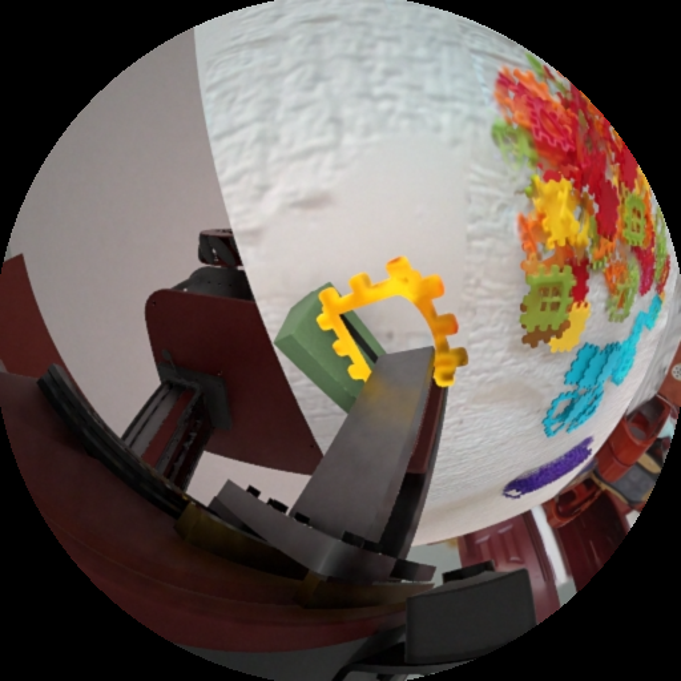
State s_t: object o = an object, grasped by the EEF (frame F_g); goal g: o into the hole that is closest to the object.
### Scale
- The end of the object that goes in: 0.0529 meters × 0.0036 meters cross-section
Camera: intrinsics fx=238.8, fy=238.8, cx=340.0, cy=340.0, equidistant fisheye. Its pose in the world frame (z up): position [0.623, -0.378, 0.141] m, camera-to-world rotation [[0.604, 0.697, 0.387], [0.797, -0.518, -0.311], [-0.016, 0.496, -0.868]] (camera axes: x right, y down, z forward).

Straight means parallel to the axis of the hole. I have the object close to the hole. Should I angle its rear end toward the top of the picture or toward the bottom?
Top
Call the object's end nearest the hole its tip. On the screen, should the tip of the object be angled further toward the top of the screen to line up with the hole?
No
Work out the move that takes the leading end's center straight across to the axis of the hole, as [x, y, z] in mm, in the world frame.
[20.6, 11.1, -24.8]
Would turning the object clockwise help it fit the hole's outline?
No.
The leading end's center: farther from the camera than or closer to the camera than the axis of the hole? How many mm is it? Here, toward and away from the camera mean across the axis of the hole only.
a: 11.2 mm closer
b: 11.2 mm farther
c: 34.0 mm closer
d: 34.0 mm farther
c
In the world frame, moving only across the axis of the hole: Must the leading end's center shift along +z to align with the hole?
no
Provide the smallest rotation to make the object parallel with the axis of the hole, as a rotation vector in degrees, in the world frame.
[-3, -2, 4]
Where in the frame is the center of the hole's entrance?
(363, 344)
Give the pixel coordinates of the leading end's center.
(336, 349)
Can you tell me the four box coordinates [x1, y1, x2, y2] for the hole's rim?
[333, 306, 388, 376]
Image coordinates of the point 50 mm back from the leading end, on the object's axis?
(445, 324)
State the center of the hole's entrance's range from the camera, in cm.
13.9 cm
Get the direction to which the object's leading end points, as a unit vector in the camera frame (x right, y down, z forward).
[-0.75, 0.19, 0.64]
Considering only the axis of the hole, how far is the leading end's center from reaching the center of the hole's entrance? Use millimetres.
8.7 mm
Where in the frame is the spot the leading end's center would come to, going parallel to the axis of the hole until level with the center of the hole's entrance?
(323, 353)
